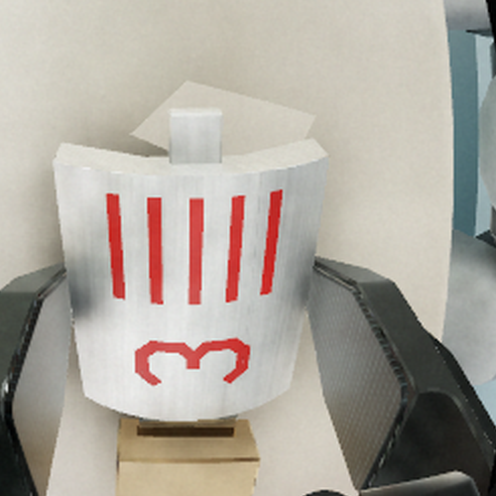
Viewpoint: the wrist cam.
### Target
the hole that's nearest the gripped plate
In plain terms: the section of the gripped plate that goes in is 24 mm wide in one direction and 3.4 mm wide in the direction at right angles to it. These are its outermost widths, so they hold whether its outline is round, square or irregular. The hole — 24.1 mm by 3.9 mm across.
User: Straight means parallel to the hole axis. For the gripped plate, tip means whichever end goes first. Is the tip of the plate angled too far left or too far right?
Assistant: Too far right
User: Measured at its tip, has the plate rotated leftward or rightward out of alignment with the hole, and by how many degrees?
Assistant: Rightward, 2°
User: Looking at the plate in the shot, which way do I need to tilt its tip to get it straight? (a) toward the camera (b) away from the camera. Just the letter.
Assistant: a
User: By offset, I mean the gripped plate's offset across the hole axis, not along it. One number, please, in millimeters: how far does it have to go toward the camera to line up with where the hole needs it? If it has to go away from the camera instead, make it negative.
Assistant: +2.1 mm
